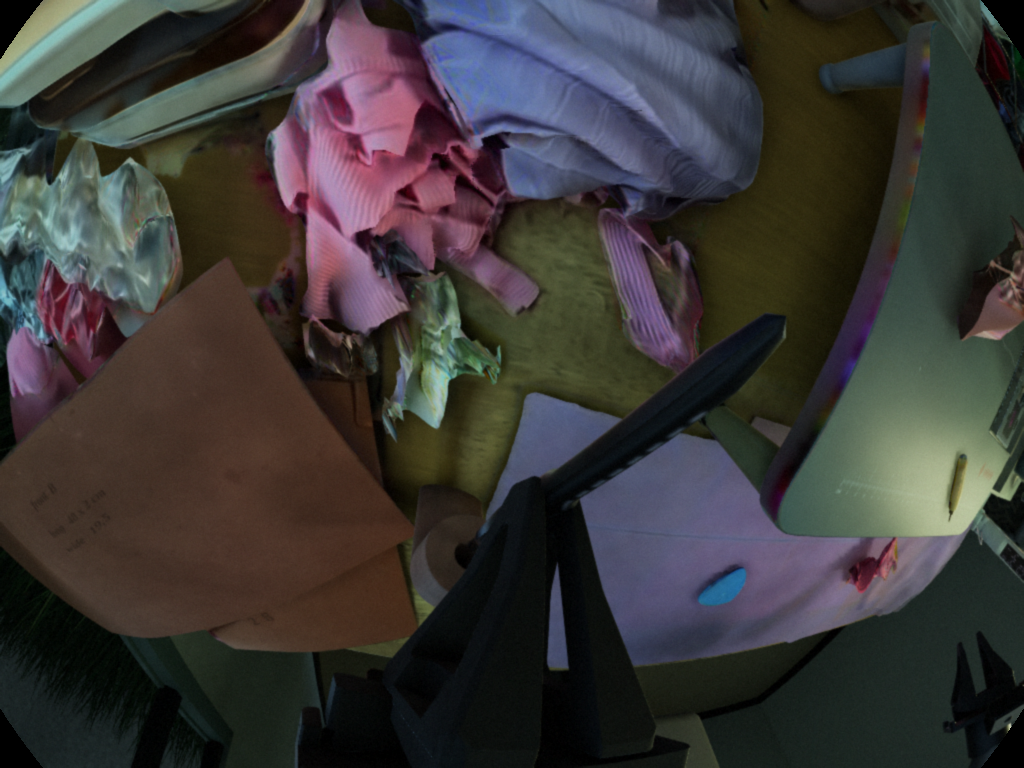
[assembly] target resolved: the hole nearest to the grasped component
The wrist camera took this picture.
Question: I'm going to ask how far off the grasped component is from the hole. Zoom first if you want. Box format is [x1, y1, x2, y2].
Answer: [430, 490, 530, 590]
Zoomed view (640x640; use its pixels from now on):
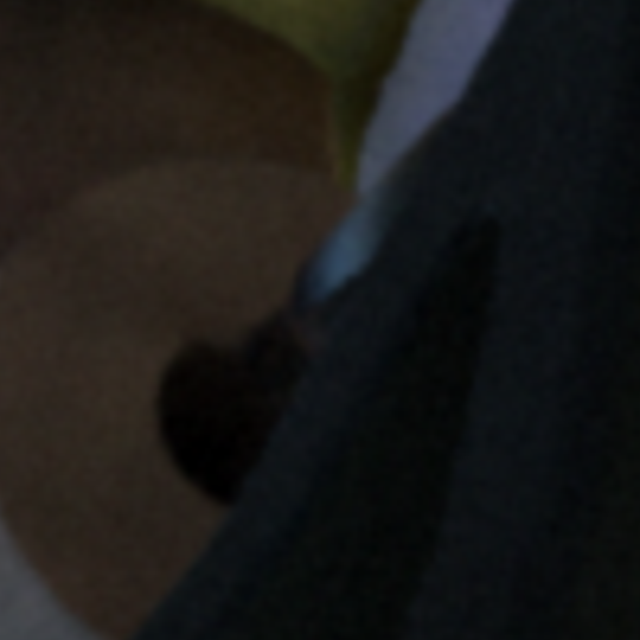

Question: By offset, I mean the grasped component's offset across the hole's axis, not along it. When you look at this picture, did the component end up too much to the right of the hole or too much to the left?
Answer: right

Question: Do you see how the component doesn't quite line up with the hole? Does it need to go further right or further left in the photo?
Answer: It needs to go further left.

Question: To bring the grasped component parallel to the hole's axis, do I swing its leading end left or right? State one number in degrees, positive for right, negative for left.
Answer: 3

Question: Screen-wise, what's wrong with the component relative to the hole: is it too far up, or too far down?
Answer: It's too far up on the screen.

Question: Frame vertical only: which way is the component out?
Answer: Toward the top
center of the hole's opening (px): (255, 419)
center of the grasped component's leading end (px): (284, 356)
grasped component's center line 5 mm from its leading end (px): (315, 337)
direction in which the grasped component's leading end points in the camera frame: [-0.46, 0.55, 0.69]
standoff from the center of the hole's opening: 2 mm
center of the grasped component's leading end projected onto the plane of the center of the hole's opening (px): (271, 367)
